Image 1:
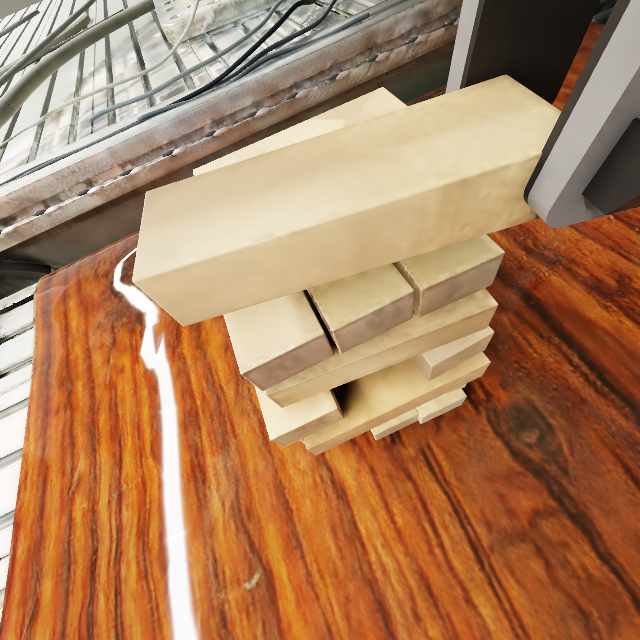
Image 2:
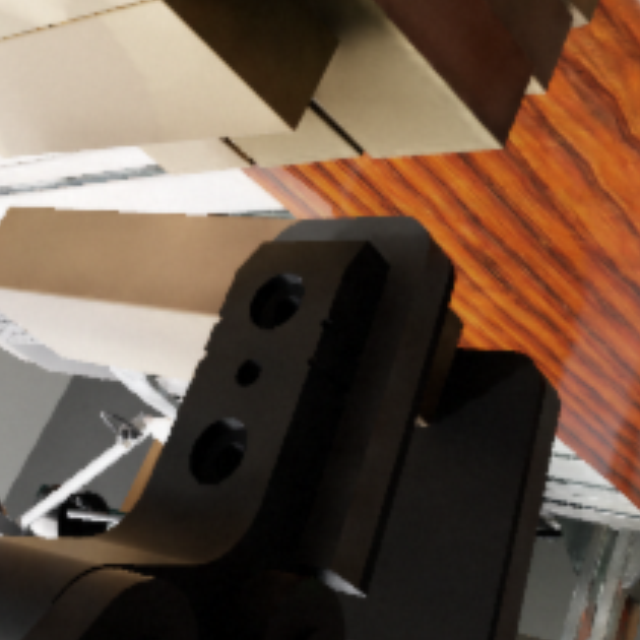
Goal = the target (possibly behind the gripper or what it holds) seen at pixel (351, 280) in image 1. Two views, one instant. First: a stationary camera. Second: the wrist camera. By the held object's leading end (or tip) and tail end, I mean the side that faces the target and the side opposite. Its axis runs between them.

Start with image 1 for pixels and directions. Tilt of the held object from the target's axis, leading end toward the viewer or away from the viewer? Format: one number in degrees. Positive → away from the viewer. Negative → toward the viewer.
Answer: 0

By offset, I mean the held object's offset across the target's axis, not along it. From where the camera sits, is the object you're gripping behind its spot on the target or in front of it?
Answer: In front

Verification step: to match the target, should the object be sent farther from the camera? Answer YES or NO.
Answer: YES

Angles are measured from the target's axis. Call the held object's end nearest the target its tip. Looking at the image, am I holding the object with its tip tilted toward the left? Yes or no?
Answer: Yes

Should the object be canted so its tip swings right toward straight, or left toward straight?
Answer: Right

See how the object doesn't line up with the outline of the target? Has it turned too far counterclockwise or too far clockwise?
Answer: clockwise

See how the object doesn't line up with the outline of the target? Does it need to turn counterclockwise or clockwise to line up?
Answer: counterclockwise

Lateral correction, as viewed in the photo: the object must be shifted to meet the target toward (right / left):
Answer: Left

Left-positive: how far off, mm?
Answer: -1.2 mm
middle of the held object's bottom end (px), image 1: [346, 231]
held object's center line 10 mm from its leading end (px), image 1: [340, 191]
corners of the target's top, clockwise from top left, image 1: [298, 266], [376, 235], [414, 296], [323, 332]
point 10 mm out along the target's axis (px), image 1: [346, 256]
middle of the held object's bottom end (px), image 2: [214, 257]
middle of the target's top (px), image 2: [257, 118]
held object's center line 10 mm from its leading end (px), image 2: [185, 317]
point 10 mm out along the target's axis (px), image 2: [230, 170]
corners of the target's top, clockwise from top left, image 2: [153, 72], [265, 58], [364, 164], [251, 167]
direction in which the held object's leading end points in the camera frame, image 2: [0.37, -0.79, 0.49]
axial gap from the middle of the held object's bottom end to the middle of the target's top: 22.5 mm
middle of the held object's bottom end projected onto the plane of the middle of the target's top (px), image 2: [276, 136]
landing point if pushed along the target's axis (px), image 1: [358, 291]

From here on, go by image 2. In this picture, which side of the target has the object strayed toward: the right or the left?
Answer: It has strayed toward the right.

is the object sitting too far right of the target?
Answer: yes

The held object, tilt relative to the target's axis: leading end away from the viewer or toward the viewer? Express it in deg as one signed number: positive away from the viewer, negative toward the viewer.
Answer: 1
